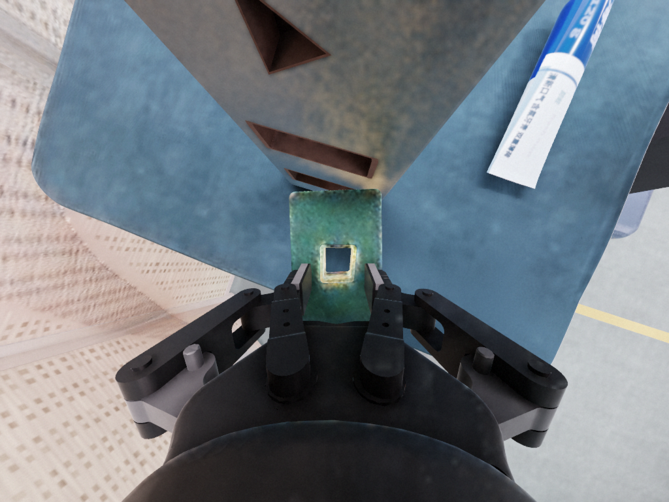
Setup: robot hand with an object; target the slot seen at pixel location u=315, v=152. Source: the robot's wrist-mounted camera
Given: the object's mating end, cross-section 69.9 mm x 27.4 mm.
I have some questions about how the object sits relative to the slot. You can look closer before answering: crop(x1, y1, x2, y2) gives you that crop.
crop(150, 50, 440, 340)
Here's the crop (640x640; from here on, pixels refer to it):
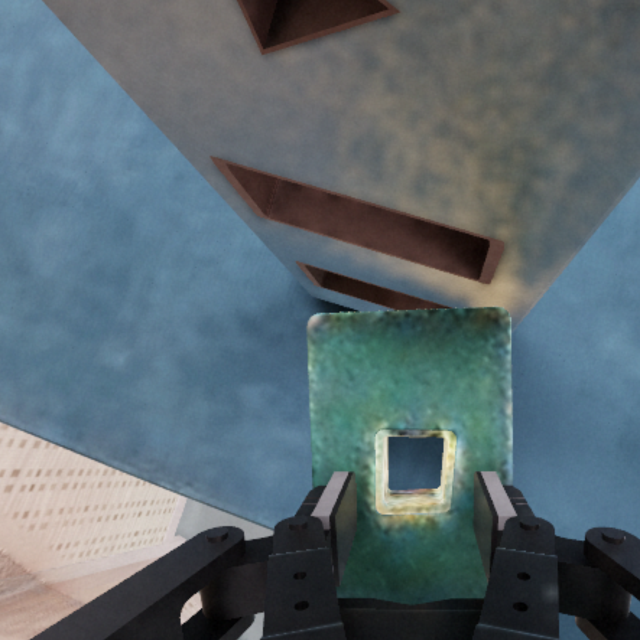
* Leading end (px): [409, 314]
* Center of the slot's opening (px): [364, 227]
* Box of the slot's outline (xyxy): [222, 162, 491, 280]
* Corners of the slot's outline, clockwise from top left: [222, 162], [491, 240], [479, 280], [266, 217]
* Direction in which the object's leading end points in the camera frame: [-0.02, -0.99, -0.14]
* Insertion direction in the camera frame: [0.30, -0.95, -0.05]
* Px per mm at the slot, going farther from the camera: 1.3
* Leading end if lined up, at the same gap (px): [351, 269]
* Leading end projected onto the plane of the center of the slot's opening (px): [419, 280]
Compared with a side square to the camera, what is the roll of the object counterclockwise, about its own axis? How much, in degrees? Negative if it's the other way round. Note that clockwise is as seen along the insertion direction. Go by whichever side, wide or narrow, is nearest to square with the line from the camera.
+1
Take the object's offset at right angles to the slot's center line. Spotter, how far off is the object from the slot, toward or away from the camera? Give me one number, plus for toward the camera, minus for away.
-29.3 mm
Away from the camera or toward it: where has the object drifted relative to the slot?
Away from it
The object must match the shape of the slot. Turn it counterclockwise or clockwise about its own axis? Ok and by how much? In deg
Counterclockwise, 3°
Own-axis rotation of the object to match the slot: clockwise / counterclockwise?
Counterclockwise
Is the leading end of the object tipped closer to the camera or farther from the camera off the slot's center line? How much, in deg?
Closer, 2°
